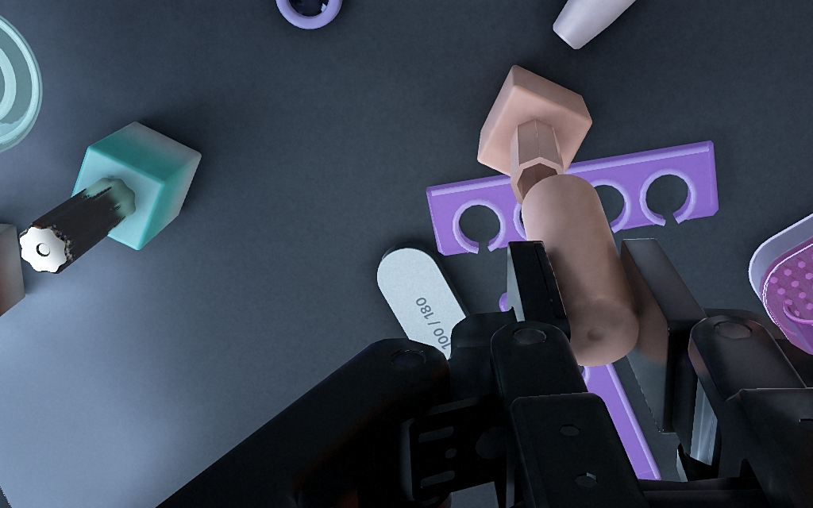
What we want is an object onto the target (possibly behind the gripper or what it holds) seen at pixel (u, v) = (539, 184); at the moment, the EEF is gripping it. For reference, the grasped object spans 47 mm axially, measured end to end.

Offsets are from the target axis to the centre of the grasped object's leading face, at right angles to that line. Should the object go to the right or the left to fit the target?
It should go to the left.

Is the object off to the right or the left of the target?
It's off to the right.

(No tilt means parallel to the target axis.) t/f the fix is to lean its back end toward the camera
true

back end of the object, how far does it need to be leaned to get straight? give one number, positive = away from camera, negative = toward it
-11.8°

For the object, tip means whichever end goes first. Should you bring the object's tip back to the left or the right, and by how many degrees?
The right, 3.3°

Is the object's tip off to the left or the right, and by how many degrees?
The left, 3.3°

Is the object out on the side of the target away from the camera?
Yes

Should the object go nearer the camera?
Yes

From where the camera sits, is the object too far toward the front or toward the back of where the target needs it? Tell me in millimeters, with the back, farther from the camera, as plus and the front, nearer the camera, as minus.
+2.6 mm
